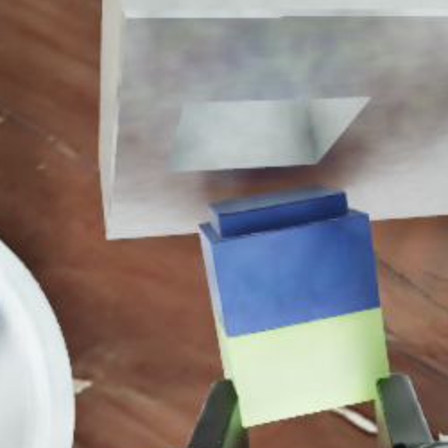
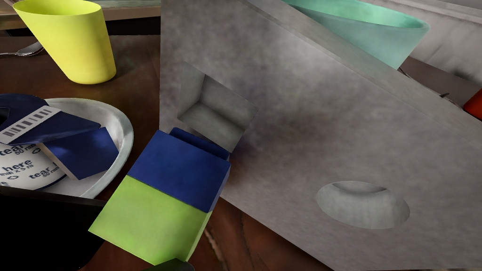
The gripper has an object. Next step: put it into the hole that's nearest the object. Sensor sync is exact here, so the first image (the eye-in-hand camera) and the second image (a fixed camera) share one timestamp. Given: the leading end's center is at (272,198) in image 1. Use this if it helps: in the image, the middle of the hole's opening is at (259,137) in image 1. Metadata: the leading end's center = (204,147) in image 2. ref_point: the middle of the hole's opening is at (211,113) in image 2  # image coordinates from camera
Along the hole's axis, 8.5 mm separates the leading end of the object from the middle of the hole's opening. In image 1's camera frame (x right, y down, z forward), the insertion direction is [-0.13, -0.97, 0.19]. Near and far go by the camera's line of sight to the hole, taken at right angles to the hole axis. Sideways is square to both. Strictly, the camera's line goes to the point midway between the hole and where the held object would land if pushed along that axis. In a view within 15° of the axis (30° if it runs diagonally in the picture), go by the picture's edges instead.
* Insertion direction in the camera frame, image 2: [0.41, -0.61, 0.68]
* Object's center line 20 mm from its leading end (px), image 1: (287,288)
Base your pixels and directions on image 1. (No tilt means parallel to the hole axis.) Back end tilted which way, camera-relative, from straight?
Away from the camera.
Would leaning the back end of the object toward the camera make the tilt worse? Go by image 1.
No
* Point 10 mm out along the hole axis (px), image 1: (266,186)
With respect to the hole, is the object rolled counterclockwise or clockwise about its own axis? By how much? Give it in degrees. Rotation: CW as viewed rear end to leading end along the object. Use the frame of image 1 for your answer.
6.7 degrees counterclockwise
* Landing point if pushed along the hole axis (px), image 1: (267,161)
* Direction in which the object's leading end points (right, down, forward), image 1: [-0.16, -0.97, -0.20]
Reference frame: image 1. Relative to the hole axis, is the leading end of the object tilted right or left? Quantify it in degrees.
0.9 degrees left
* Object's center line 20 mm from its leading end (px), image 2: (182,187)
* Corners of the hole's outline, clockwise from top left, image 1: (184,103), (371,97), (316,164), (165,172)
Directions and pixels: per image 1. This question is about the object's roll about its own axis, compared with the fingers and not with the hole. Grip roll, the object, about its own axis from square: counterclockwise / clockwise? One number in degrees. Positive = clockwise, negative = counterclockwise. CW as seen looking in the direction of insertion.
13.7
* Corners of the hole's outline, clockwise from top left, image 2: (184,60), (258,107), (231,153), (176,118)
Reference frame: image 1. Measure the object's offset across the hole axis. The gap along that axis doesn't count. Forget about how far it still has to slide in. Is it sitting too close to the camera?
No
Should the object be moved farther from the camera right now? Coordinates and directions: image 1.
No
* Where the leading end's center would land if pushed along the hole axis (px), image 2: (213,136)
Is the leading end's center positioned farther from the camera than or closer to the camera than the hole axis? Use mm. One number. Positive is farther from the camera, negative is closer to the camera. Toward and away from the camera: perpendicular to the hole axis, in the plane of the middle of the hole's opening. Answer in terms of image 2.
11.8
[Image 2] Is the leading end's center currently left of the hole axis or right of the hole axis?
Right
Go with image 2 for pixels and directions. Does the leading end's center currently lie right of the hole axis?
Yes
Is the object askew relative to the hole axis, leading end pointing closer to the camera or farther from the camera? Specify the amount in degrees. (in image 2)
19.4 degrees closer
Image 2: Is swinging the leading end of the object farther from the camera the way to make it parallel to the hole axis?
Yes
